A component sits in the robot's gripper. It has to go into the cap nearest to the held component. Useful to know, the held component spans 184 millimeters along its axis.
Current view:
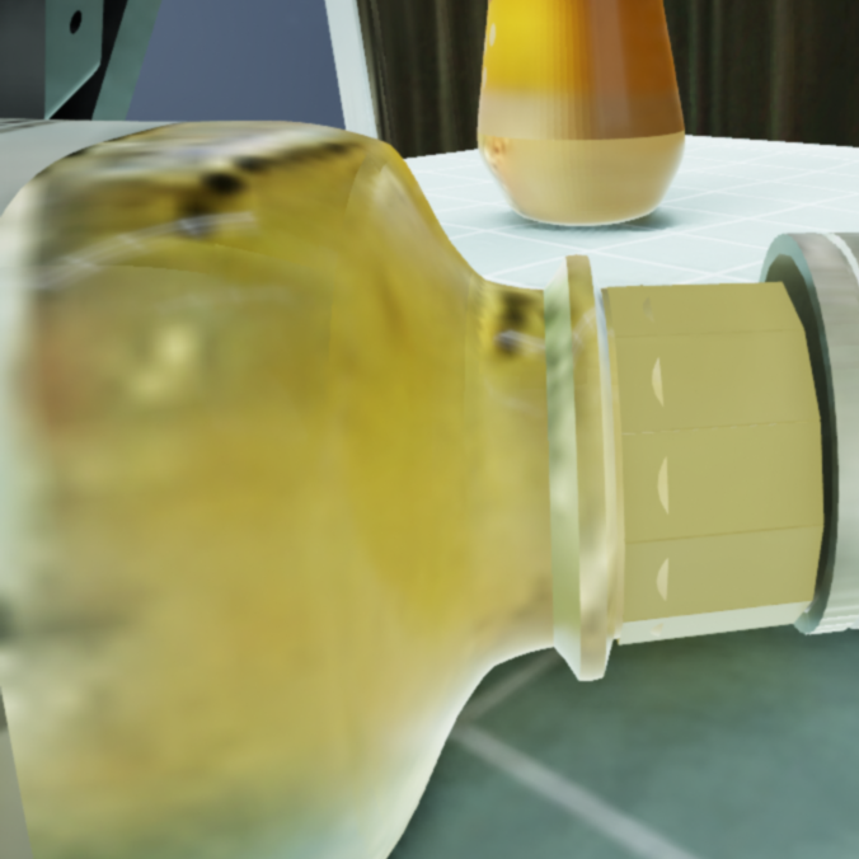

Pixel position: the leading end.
(777, 446)
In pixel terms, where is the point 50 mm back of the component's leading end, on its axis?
(252, 483)
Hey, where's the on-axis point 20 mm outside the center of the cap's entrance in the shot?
(593, 441)
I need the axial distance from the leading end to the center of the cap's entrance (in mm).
0.9 mm
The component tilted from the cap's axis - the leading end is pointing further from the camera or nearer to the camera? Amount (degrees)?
further, 1°
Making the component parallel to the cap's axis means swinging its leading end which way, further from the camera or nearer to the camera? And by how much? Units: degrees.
nearer, 1°
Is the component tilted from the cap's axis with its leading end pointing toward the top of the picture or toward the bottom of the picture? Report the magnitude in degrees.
0°
